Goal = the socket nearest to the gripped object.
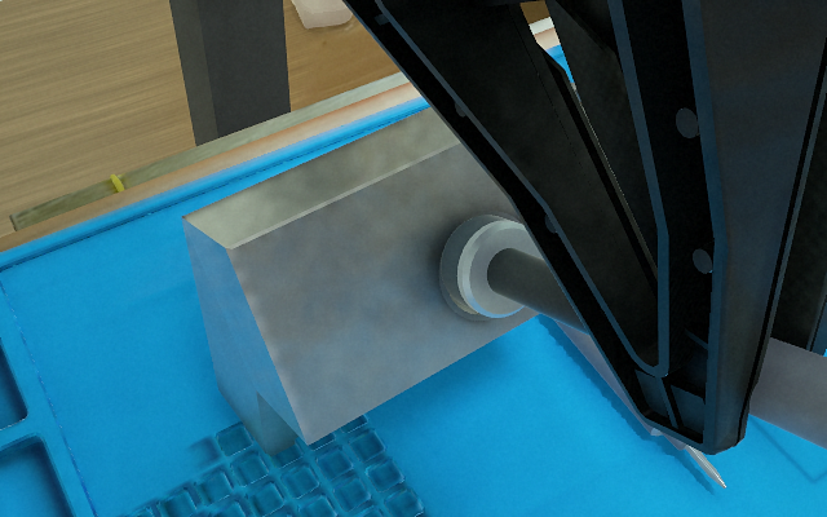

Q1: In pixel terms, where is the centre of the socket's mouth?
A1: [487, 266]
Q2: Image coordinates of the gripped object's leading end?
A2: [479, 260]
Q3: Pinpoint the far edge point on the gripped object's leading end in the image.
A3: [513, 274]
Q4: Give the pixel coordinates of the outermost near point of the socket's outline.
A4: [448, 250]
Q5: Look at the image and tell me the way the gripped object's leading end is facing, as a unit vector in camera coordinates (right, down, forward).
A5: [-0.48, -0.22, 0.85]
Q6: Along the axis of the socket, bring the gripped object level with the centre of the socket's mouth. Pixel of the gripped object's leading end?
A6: [475, 258]
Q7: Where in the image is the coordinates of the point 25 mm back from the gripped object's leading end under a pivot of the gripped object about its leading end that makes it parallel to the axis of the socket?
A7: [563, 294]
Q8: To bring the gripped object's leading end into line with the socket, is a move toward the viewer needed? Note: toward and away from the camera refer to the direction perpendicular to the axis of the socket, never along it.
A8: no
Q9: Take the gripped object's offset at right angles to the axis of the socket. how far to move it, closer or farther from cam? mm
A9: farther, 3 mm
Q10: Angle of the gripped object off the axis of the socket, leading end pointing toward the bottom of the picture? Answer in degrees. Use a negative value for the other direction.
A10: 0
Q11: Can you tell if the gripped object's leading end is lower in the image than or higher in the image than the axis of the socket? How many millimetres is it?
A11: 1 mm higher
